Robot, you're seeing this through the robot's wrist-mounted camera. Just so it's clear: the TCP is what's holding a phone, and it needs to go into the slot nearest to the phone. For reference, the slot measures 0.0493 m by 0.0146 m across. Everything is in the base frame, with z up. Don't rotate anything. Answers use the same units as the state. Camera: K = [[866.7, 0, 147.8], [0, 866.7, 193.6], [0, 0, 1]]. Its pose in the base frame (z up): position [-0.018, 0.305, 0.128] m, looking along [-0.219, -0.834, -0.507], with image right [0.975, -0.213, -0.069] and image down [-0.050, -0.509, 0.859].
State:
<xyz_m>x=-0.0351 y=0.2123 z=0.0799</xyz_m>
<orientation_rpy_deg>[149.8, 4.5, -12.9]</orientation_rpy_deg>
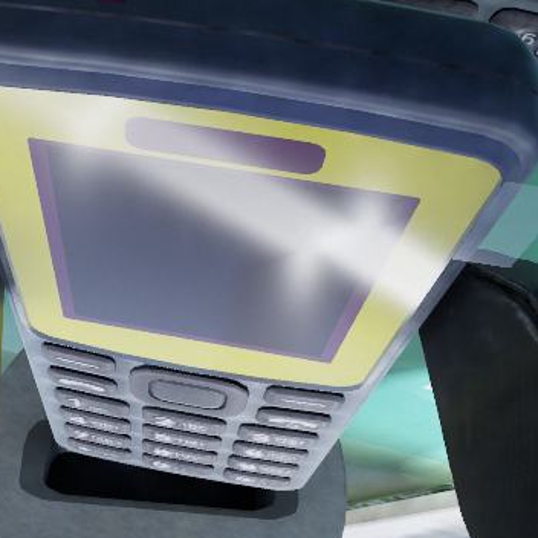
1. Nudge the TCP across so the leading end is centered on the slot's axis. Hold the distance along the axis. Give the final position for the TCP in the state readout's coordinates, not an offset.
x=-0.0369 y=0.2129 z=0.0799
